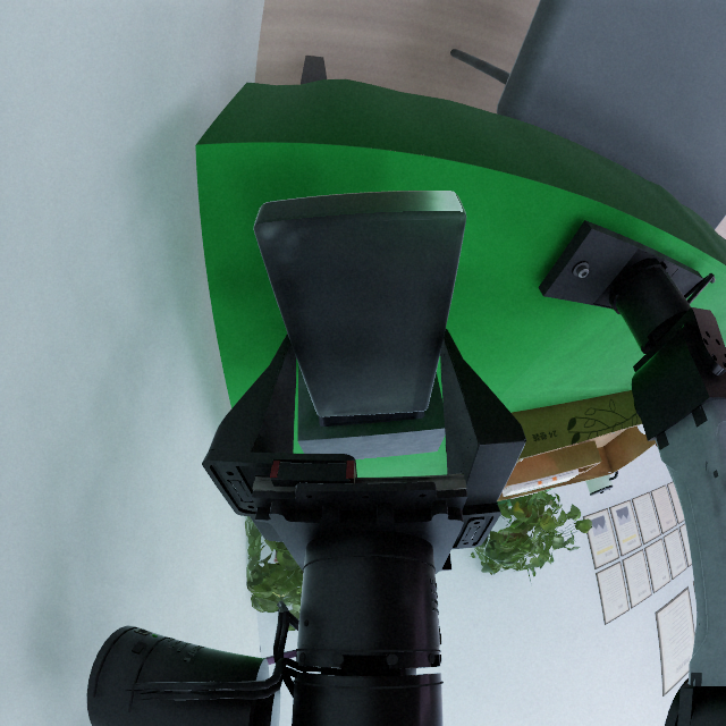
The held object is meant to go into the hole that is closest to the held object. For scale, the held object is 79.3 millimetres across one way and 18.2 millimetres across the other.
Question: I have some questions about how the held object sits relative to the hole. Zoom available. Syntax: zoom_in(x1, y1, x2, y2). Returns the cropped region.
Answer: zoom_in(140, 110, 540, 510)
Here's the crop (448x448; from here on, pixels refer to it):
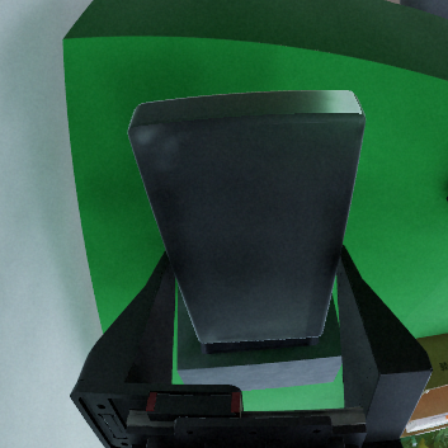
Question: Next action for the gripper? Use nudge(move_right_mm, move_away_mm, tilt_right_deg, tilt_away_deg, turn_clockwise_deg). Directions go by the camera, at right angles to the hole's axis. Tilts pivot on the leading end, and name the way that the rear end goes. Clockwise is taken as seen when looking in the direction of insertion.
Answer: nudge(-0.5, 3.2, 1, 0, -2)
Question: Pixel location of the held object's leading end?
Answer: (260, 329)
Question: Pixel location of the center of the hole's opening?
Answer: (259, 336)
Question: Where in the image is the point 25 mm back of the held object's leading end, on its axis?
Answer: (258, 310)
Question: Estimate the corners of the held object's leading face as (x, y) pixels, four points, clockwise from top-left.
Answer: (201, 320), (317, 313), (321, 337), (200, 344)
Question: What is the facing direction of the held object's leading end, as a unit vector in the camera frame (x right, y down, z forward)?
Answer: [0.05, 0.55, 0.84]
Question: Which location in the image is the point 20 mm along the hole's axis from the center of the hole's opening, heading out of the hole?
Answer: (259, 323)
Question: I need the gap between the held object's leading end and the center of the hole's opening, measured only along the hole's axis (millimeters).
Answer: 18 mm
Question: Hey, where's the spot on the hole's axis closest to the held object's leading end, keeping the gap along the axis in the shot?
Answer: (259, 324)
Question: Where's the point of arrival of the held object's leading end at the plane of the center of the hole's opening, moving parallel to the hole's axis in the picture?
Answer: (260, 341)
